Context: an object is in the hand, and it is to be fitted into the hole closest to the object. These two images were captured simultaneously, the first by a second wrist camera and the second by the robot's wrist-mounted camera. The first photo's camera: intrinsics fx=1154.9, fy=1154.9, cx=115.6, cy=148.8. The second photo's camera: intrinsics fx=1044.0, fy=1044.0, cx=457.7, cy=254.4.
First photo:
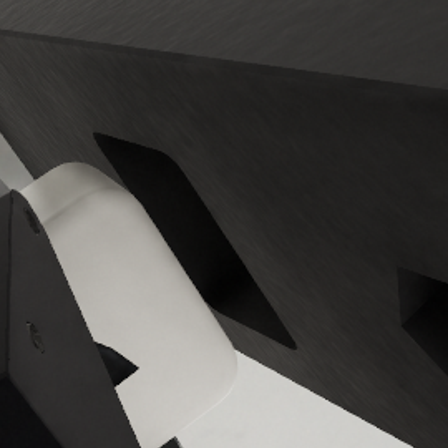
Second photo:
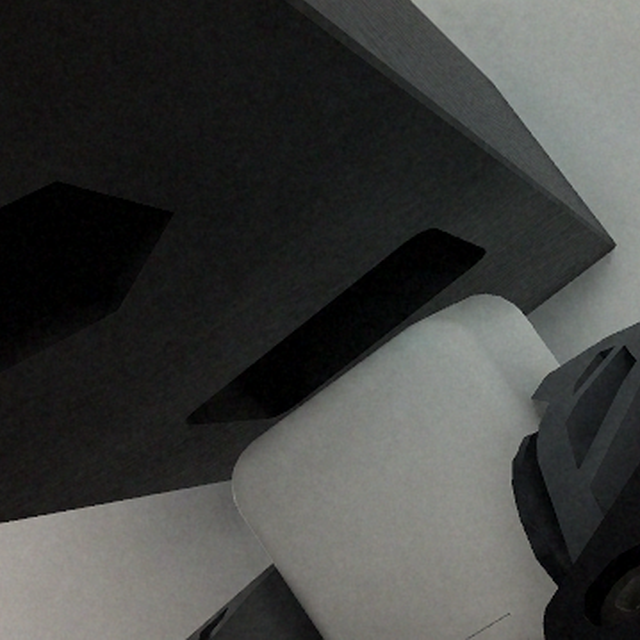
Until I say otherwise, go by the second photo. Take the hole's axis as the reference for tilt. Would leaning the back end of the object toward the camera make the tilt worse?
No
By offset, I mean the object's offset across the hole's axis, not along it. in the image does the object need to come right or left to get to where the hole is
right
